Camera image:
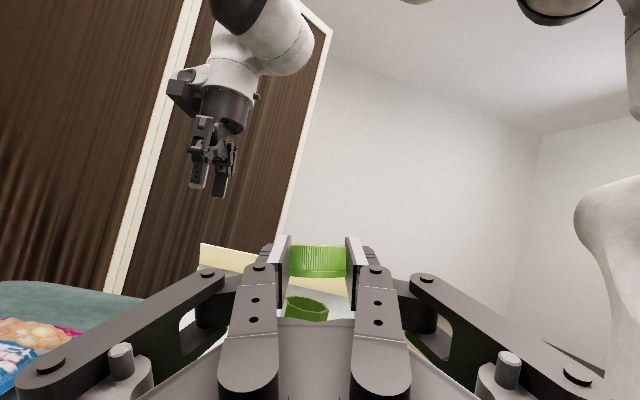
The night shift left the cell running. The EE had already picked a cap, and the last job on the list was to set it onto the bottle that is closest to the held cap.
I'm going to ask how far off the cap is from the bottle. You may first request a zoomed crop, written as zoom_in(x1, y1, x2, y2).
zoom_in(250, 220, 390, 360)
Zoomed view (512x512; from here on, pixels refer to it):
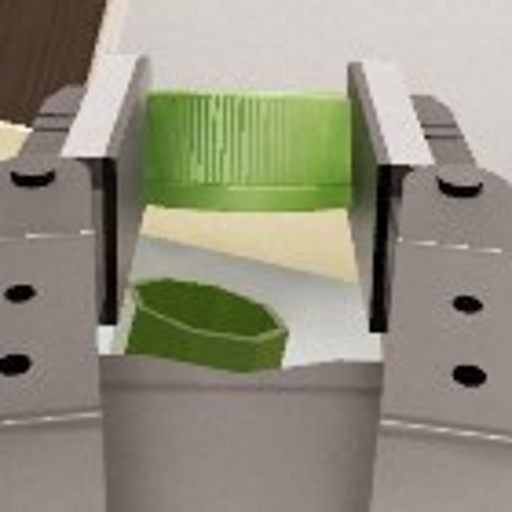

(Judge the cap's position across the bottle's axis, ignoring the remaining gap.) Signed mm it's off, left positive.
-2 mm

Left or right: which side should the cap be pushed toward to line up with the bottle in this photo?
left

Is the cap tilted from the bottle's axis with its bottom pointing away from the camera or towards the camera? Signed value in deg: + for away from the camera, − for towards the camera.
-7

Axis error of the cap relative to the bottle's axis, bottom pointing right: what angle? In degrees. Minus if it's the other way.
13

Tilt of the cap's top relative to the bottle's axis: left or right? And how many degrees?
13° left

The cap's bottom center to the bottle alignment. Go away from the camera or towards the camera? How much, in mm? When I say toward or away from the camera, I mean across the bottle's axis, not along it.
4 mm away

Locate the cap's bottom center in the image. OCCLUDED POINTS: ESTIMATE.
(246, 203)

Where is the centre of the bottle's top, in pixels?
(207, 306)

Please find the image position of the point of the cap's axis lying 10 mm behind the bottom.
(247, 132)

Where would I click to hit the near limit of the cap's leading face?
(241, 212)

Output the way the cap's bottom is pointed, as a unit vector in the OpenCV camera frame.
[-0.02, 0.98, -0.18]

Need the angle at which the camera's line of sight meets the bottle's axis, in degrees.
73

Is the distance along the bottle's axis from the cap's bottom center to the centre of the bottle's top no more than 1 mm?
No

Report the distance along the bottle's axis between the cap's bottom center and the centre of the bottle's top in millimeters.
17 mm

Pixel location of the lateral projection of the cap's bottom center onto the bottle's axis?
(234, 194)

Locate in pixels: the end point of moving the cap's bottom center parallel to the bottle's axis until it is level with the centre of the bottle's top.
(218, 318)

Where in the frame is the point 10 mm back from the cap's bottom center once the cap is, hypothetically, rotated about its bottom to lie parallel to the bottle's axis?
(263, 134)
